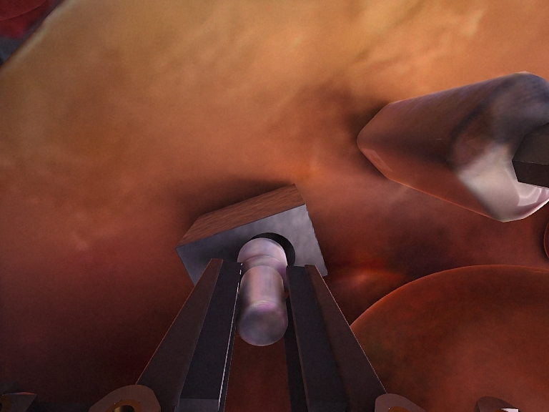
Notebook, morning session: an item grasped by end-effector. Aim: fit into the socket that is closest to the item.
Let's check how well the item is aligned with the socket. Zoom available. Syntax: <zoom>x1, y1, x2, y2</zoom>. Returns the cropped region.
<zoom>180, 200, 350, 370</zoom>
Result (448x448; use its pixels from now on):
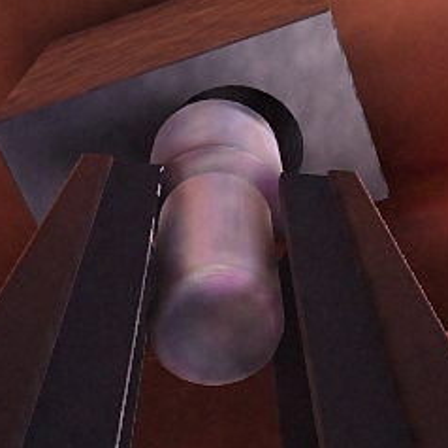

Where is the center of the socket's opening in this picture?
(232, 151)

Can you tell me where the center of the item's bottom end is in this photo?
(215, 155)

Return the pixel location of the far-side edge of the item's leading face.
(215, 211)

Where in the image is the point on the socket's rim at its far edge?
(231, 213)

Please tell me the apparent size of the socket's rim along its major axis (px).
142 px

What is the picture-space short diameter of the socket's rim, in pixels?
127 px

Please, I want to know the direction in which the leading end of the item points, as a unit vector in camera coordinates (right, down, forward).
[-0.05, -0.27, 0.96]

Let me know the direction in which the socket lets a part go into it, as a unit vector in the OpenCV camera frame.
[-0.03, -0.28, 0.96]

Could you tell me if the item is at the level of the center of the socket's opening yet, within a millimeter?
Yes

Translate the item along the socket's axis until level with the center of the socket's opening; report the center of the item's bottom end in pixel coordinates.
(215, 154)

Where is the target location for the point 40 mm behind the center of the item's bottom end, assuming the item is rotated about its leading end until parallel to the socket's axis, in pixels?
(209, 302)

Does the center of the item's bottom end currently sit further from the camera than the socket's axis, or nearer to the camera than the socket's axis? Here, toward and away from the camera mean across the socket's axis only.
Further

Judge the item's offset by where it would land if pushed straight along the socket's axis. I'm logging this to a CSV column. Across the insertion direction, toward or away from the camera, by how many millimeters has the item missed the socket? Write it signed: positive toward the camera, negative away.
-0.7

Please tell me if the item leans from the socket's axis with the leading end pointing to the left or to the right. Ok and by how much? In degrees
Left, 1°

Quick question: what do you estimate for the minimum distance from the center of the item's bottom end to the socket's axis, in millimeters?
3.4 mm
